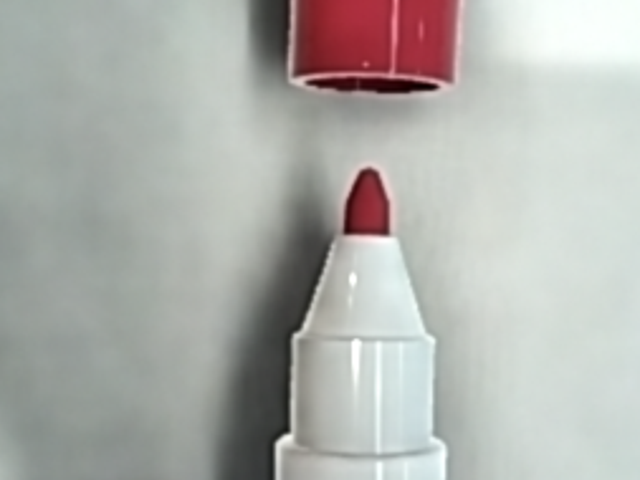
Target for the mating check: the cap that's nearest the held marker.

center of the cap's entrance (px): (372, 84)
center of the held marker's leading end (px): (369, 167)
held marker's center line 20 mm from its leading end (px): (361, 400)
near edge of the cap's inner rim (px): (372, 76)
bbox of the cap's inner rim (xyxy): [303, 75, 439, 92]
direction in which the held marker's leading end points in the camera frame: [0.04, -0.99, -0.15]
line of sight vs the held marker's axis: 84 degrees
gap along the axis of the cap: 7.7 mm
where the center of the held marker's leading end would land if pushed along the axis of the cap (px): (373, 78)

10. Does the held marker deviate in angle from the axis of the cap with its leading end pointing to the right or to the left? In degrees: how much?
0 degrees

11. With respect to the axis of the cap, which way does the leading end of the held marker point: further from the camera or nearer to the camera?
further

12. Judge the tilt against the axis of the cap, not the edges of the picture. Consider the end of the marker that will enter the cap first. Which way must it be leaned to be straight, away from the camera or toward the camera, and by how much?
Toward the camera, 4°

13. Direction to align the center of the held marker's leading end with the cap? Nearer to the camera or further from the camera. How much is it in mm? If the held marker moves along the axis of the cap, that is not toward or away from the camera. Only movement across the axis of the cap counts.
further, 4.7 mm

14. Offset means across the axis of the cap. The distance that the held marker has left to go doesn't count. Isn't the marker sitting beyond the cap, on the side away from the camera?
No
